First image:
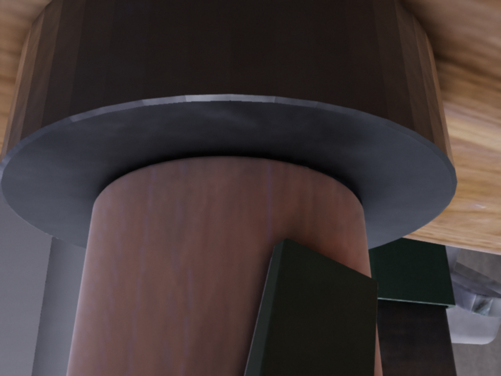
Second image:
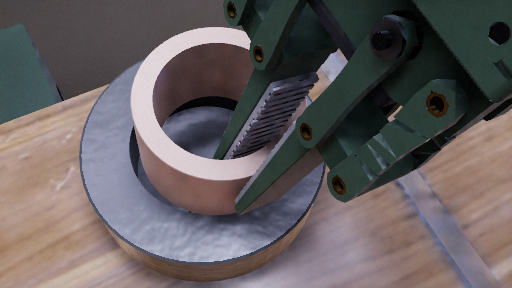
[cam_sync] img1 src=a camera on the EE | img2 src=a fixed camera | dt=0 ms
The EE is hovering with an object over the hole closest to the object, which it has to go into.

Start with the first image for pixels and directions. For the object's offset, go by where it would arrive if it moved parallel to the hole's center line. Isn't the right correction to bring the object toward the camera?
No
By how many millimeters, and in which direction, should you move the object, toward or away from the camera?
6.9 mm away from the camera
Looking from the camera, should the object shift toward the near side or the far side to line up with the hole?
Far side
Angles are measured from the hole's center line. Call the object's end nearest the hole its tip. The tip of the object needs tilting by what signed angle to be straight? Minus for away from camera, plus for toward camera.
+4°
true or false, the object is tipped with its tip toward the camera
false
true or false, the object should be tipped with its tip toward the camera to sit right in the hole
true
